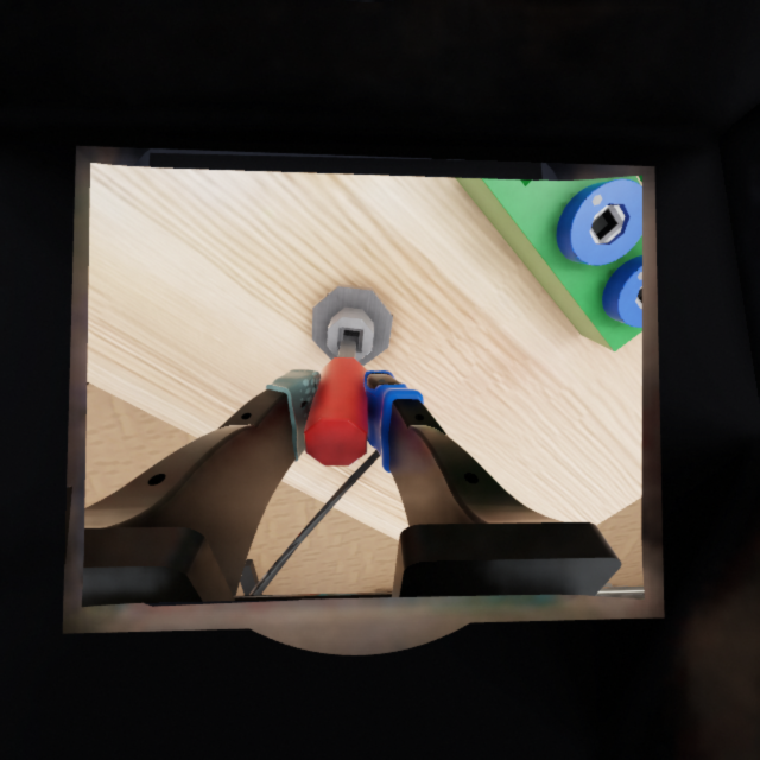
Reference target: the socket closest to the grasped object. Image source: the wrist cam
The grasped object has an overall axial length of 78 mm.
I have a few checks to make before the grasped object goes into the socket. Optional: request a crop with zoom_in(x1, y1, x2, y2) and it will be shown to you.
zoom_in(290, 300, 410, 420)
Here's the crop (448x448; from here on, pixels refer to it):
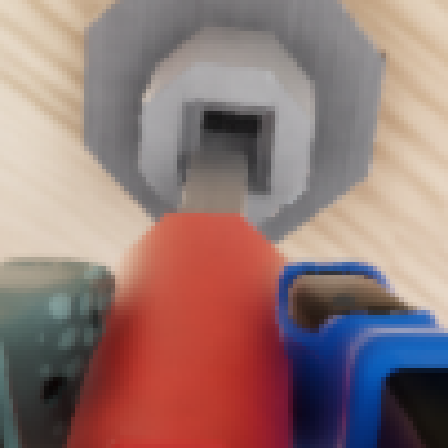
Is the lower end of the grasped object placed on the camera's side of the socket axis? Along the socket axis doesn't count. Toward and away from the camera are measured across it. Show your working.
Leading end at [220, 172], socket at [225, 148]
Gap along the axis ≈ 1.2 mm
Pushed straight in, it lands at [220, 169]
Its miss has a component of 22.0 px away from the camera
Scale that way ≈ 6.67 px/mm
Offset = 22.0 / 6.67 = 3.3 mm
Answer: no
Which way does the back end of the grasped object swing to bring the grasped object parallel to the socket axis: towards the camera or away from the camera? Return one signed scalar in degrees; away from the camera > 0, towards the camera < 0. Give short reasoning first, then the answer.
Leading end at [220, 172]
50 mm back along its center line: [195, 358]
If it were straight, that would be at [192, 347]
The difference has a component of 10.7 px away from the camera
At about 8.49 px/mm, that's 10.7 / 8.49 = 1.3 mm
Its back end leans asin(1.3 / 50) = 1° that way, so its leading end points towards the camera
Answer: -1
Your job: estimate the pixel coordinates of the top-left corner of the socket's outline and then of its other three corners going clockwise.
[185, 102], [272, 111], [264, 192], [180, 183]
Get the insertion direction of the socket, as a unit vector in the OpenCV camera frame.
[-0.04, -0.45, 0.89]
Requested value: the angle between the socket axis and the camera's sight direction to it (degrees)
20
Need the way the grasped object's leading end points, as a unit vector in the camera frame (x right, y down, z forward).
[-0.04, -0.48, 0.88]
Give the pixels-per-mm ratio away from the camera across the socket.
6.7
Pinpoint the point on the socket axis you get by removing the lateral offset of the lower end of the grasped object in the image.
[225, 150]
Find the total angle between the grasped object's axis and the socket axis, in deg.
2
